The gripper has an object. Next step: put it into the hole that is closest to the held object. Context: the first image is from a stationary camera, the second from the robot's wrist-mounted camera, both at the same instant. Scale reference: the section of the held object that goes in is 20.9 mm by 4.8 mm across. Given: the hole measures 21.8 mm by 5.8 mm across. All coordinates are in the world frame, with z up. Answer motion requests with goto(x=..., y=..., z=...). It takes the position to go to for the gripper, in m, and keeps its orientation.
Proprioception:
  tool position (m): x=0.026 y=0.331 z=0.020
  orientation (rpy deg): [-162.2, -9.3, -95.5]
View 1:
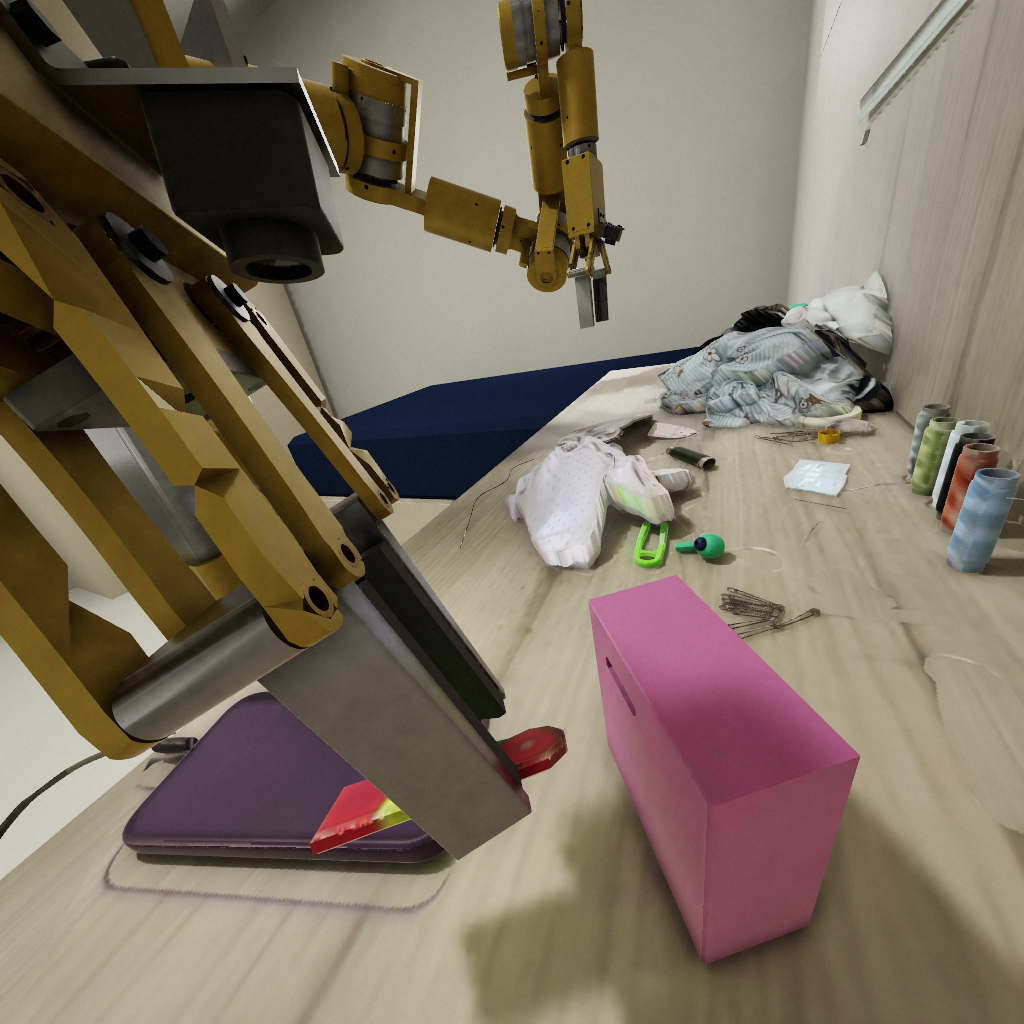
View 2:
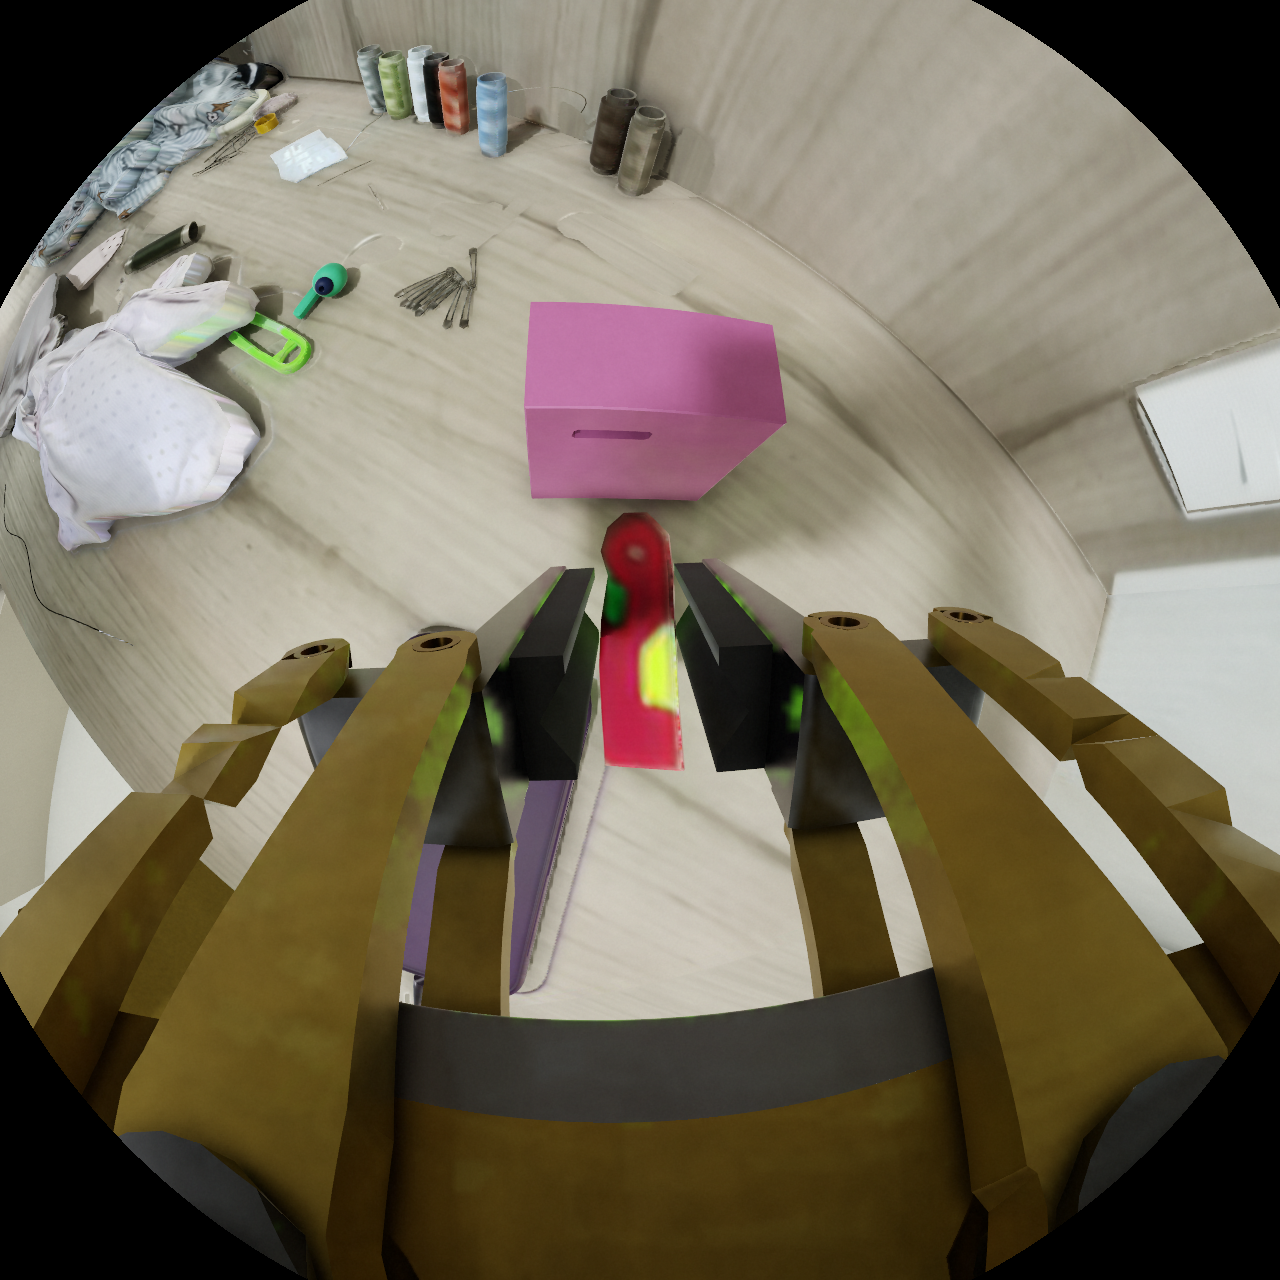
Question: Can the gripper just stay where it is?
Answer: goto(x=0.026, y=0.331, z=0.020)
